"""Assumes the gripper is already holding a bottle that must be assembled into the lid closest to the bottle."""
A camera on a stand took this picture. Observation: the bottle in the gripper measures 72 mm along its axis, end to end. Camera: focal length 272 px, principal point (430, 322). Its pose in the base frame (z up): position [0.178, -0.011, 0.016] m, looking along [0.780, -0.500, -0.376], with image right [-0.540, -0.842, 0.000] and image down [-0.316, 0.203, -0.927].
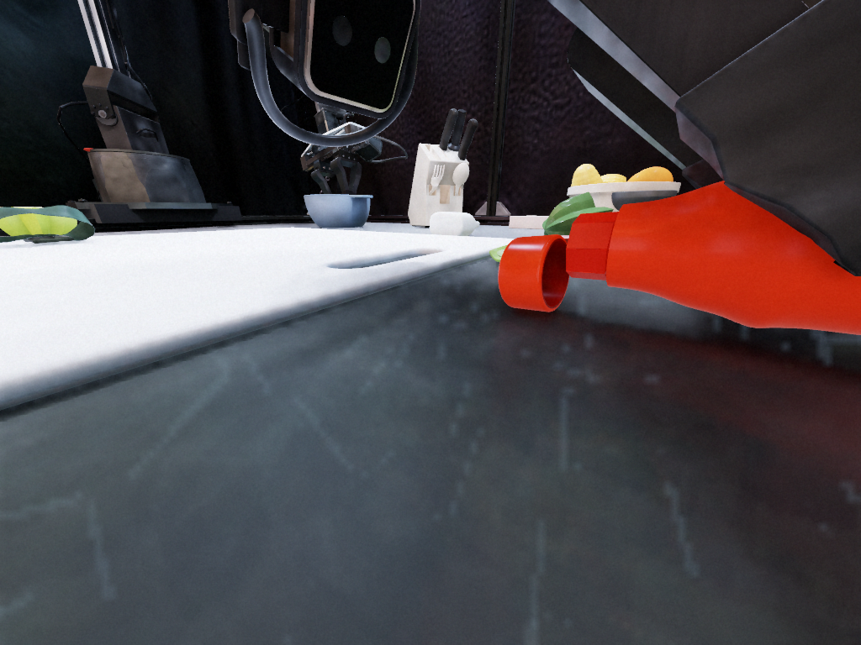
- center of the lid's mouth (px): (556, 274)
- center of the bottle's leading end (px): (575, 246)
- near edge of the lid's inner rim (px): (542, 275)
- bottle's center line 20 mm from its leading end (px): (678, 247)
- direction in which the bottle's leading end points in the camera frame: [-0.74, -0.19, 0.64]
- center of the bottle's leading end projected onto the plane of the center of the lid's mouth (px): (563, 247)

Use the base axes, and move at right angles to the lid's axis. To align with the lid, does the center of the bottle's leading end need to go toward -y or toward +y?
+y

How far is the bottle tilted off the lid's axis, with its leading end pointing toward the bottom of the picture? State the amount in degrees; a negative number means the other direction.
-3

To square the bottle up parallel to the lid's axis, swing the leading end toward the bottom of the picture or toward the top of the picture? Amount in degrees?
3 degrees down

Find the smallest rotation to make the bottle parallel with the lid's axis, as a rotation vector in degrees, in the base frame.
[-1, 3, -3]

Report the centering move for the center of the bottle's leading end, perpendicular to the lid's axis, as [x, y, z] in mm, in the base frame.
[-1.6, 3.5, -6.6]

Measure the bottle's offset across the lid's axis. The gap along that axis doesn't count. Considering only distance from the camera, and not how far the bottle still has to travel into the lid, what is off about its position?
It is too far from the camera

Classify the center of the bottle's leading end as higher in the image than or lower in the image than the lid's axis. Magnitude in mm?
7.0 mm higher

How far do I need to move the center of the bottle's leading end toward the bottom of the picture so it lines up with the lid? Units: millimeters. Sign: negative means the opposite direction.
7.0
